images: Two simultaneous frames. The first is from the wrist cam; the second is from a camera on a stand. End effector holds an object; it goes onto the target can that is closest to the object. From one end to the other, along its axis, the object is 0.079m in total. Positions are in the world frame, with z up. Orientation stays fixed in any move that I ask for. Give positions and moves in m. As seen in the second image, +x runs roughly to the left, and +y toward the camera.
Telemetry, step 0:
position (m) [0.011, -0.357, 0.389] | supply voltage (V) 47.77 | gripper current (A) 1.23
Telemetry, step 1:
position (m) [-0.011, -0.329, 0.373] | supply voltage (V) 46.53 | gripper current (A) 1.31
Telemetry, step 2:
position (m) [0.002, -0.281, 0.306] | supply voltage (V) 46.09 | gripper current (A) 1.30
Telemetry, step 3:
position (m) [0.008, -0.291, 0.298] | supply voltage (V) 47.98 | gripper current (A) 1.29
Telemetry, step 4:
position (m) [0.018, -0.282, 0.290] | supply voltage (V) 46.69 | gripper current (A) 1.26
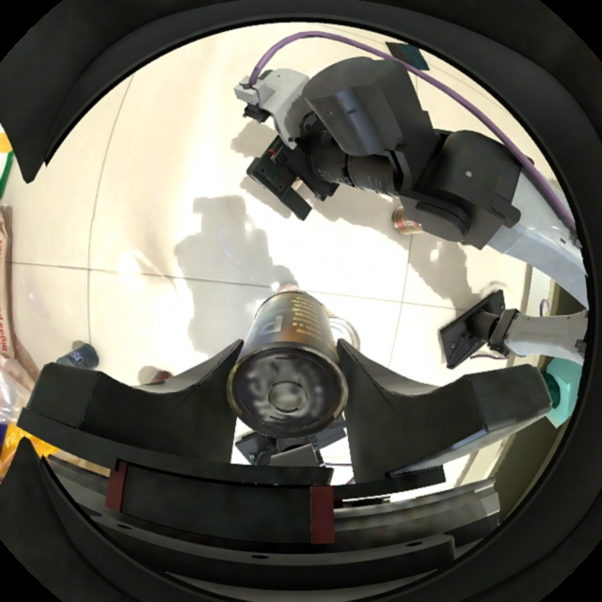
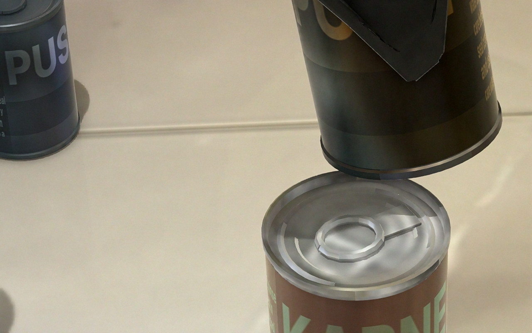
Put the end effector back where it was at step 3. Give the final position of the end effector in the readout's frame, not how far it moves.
[0.008, -0.291, 0.298]
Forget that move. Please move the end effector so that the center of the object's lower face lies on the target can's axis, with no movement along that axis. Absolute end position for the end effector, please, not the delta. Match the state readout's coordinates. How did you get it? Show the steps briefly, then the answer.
Now at [0.018, -0.282, 0.290]
Move by [0.021, 0.031, 0.000]
x: 0.018 + 0.021 = 0.039
y: -0.282 + 0.031 = -0.251
z: 0.290 + 0.000 = 0.290
Answer: [0.039, -0.251, 0.290]
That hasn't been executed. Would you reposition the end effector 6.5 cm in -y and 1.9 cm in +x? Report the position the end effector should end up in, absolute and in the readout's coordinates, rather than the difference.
[0.037, -0.347, 0.290]
